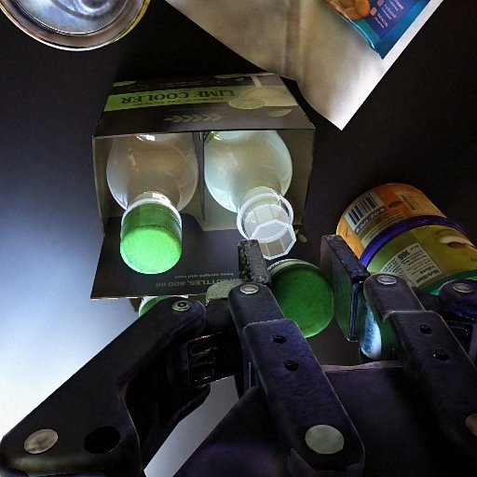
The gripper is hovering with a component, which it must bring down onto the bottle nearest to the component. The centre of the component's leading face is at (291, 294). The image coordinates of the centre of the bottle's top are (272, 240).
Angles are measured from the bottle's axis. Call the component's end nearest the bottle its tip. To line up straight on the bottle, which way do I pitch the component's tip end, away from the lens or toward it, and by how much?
Toward the lens, 31.6°
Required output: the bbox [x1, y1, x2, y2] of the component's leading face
[255, 259, 325, 329]
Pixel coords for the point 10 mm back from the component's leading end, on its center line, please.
(296, 298)
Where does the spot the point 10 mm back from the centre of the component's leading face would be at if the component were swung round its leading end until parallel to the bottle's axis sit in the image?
(297, 312)
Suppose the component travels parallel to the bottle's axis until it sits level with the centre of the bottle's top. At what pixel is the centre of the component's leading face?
(271, 239)
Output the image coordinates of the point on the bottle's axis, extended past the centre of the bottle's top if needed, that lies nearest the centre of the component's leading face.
(291, 294)
